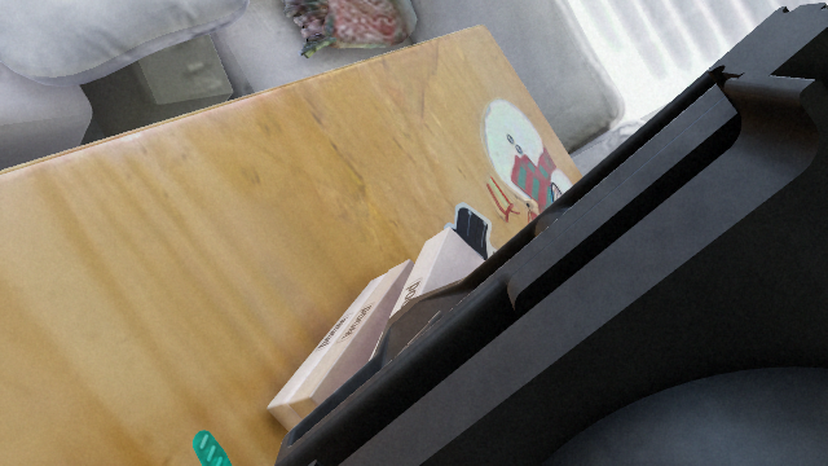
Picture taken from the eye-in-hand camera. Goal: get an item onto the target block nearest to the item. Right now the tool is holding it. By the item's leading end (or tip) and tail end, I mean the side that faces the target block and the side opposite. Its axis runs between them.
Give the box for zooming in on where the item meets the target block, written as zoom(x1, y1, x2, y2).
zoom(190, 76, 580, 466)
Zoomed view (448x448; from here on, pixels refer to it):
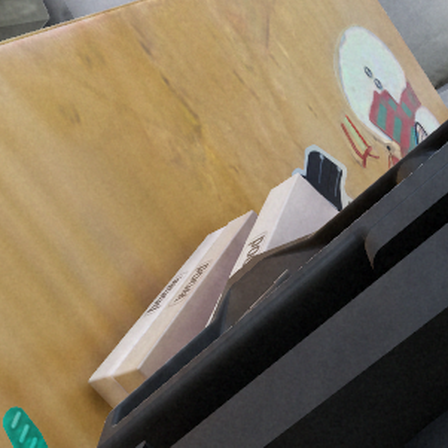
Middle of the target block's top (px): (228, 304)
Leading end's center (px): (261, 292)
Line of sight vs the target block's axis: 41°
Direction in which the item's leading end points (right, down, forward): [-0.64, 0.44, 0.63]
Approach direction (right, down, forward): [-0.66, 0.38, 0.65]
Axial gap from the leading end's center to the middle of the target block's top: 16.2 mm
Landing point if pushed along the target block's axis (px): (228, 305)
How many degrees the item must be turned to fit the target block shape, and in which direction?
7° clockwise
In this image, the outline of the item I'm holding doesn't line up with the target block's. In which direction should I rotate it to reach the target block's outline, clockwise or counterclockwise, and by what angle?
Clockwise, 7°.
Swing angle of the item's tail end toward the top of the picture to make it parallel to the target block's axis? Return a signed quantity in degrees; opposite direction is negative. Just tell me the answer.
-4
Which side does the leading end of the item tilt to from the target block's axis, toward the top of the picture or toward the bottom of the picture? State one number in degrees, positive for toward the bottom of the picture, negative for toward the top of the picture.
4
